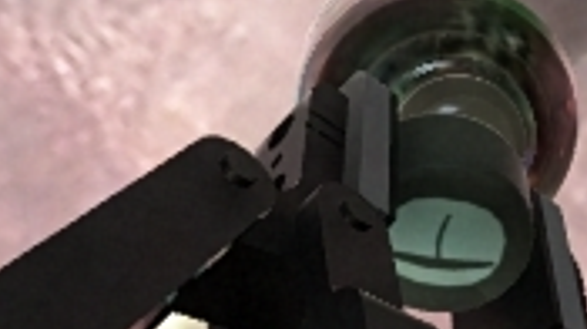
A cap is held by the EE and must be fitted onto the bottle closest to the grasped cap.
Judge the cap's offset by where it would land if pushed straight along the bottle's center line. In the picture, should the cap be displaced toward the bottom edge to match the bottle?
No
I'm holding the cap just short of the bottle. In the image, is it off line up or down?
down
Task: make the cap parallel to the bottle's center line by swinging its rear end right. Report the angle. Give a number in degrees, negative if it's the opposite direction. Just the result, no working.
2.8
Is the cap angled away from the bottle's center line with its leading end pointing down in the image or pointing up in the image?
up
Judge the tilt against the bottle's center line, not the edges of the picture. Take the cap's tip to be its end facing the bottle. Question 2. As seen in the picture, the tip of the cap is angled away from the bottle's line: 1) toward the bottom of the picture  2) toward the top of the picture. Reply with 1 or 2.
2
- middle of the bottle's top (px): [463, 148]
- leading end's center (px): [438, 185]
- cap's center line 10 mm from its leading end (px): [440, 222]
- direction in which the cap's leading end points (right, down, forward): [-0.08, -0.50, 0.86]
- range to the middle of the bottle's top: 25.4 cm
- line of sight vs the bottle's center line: 8.7 degrees
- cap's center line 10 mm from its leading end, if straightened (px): [444, 194]
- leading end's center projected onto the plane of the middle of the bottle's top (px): [422, 159]
